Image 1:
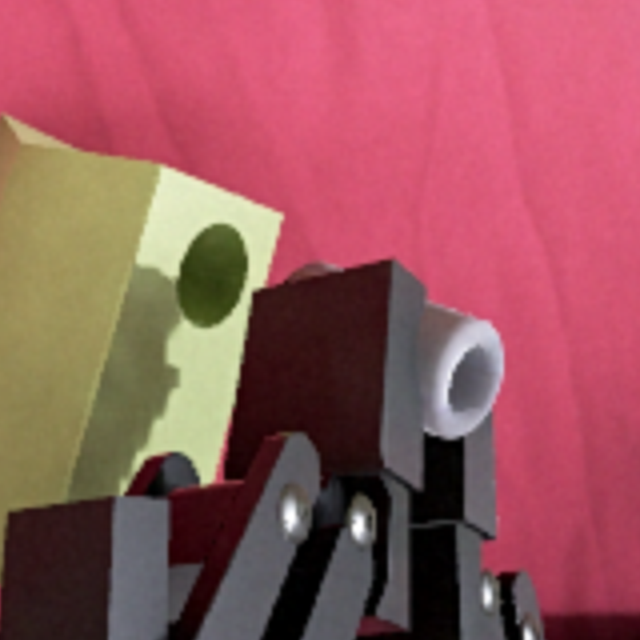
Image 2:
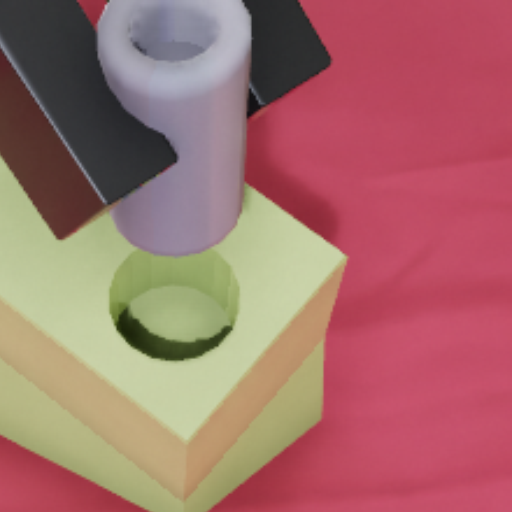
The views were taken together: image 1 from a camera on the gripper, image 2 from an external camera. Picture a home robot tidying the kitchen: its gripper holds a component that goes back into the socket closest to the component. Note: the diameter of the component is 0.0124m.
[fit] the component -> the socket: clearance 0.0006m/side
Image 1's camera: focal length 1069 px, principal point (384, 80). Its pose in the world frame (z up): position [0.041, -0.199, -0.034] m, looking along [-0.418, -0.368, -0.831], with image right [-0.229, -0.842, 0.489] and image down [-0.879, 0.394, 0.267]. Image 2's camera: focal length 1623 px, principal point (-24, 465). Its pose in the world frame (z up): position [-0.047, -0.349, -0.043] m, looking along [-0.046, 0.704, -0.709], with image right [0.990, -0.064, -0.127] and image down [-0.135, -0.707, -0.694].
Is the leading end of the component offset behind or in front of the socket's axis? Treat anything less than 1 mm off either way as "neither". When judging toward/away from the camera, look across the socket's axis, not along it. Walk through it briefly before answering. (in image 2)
Image 2: leading end at (175, 205), socket at (174, 299)
Image 1: leading end at (304, 311), socket at (214, 275)
Let g be the gap along the axis, d the offset away from image 2's camera, and s the offset to the right in image 2
s ≈ -0.1 mm
In image 2 it looks 8.6 mm out along the axis: 0.35 g + 0.93 d = 8.6
In image 1 it looks 11.1 mm out along the axis: 0.77 g - 0.52 d - 0.37 s = 11.1
Solving: g = 16.4 mm, d = 3.1 mm
Answer: behind
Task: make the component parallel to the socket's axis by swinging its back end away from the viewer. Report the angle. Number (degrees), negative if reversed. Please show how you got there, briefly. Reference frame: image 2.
Leading end at (175, 205)
20 mm back along its center line: (174, 64)
If it were straight, that would be at (178, 104)
The difference has a component of 41.5 px away from the viewer
At about 11.11 px/mm, that's 41.5 / 11.11 = 3.7 mm
Its back end leans asin(3.7 / 20) = 11° that way, so its leading end points toward the viewer
Answer: -11
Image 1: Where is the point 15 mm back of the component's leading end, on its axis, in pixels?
(399, 351)
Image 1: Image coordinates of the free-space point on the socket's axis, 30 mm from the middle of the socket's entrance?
(416, 319)
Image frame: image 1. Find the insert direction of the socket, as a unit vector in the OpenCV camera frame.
[-0.84, -0.07, 0.53]
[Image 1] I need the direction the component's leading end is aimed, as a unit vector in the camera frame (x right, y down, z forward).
[-0.73, -0.14, 0.67]
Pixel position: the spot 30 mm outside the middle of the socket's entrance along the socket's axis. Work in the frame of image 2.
(177, 172)
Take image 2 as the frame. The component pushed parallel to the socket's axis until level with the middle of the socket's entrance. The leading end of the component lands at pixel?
(174, 271)
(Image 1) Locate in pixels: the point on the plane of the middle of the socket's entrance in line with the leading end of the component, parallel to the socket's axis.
(198, 287)
